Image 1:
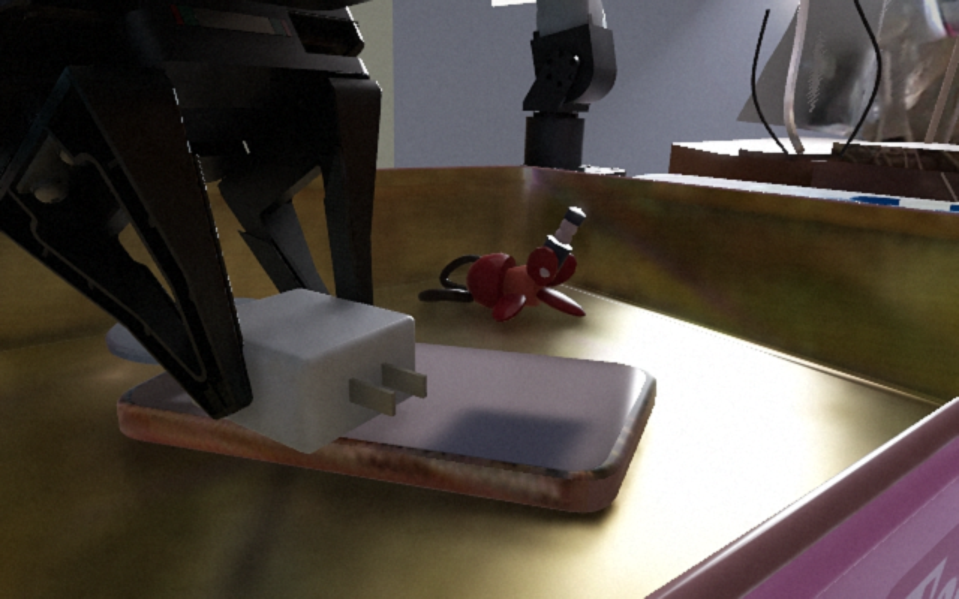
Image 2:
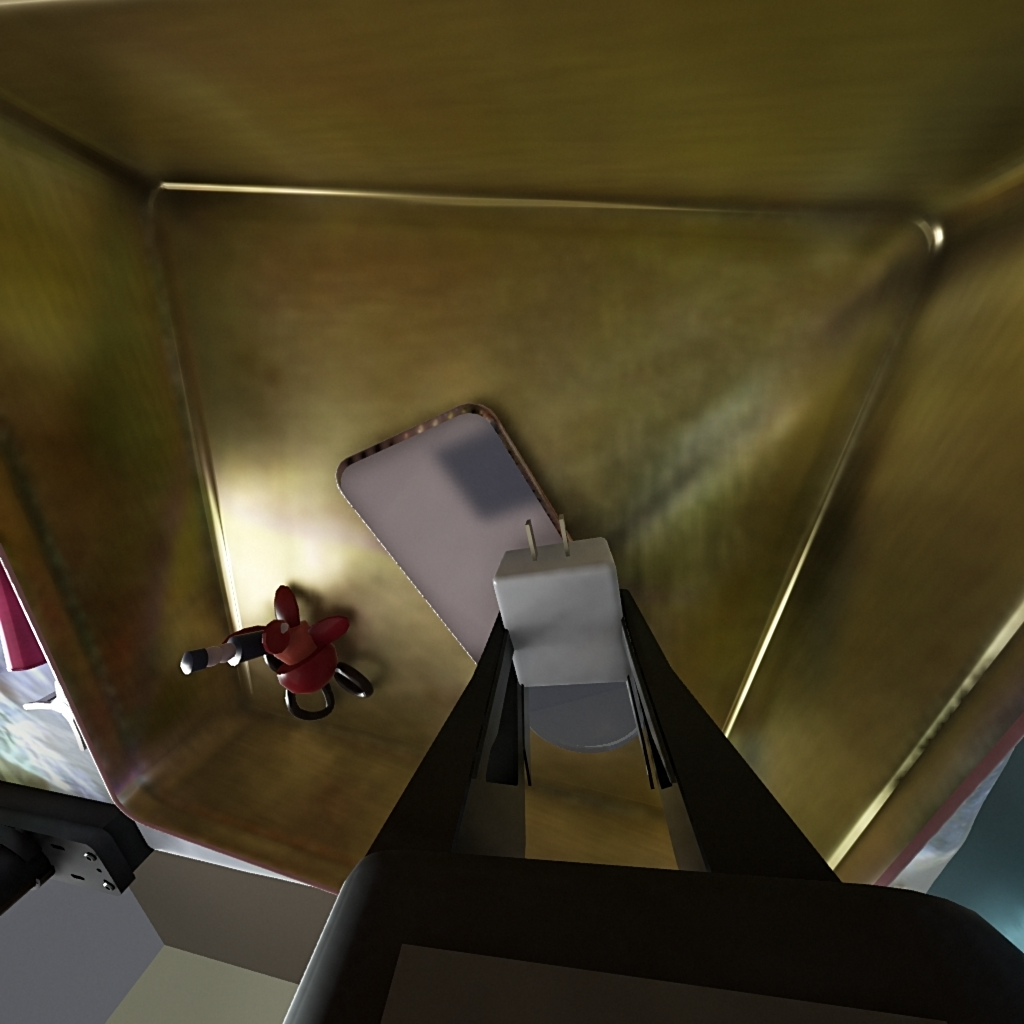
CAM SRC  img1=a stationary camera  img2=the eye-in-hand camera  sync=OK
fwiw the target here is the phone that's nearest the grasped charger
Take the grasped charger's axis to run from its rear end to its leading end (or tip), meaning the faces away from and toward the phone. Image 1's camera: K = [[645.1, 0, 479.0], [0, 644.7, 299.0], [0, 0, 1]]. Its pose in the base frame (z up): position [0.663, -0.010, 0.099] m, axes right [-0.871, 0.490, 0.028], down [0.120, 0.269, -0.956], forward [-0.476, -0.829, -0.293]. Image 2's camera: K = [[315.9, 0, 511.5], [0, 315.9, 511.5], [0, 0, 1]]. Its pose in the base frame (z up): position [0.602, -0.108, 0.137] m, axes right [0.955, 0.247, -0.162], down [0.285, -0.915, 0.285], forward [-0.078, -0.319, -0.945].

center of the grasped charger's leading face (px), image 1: (306, 401)
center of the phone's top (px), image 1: (404, 382)
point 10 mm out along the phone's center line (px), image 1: (404, 352)
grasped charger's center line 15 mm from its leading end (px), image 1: (302, 351)
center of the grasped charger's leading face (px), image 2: (562, 594)
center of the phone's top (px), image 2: (490, 577)
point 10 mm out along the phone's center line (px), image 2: (484, 589)
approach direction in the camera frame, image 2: [0.16, -0.29, 0.94]
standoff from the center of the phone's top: 2 mm
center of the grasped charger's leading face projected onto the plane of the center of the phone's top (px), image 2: (562, 591)
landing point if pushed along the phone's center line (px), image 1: (306, 408)
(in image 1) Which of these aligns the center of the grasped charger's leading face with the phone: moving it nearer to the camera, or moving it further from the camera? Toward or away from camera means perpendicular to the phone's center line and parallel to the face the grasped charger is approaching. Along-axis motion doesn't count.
further
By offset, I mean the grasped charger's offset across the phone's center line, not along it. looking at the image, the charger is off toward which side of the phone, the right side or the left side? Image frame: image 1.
the left side
